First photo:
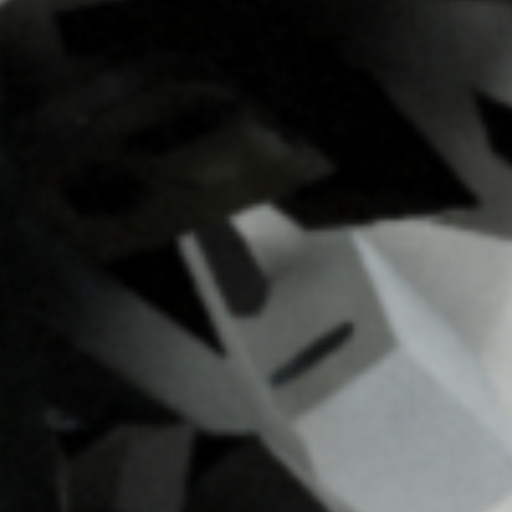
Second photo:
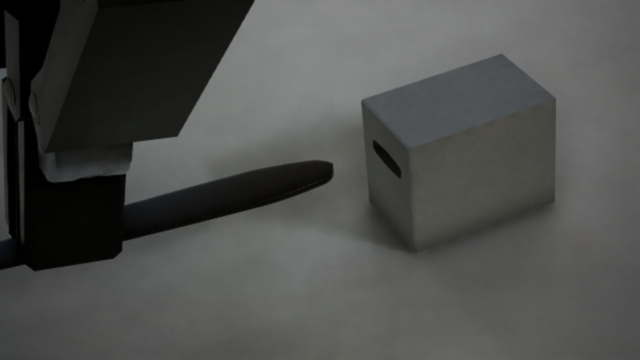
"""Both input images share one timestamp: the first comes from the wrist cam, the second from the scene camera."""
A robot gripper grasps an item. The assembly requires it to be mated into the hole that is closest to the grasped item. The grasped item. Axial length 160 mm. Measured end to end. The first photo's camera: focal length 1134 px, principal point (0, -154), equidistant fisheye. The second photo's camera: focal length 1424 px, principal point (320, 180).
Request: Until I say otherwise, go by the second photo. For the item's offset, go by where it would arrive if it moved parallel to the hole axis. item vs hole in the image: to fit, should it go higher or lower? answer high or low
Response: low
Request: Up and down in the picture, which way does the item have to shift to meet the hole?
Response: Down
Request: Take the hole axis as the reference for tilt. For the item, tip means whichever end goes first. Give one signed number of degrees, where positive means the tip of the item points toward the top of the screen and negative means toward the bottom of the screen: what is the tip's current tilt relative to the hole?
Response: -4
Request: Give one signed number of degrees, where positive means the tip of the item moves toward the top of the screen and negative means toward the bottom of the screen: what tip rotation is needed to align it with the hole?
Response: 4
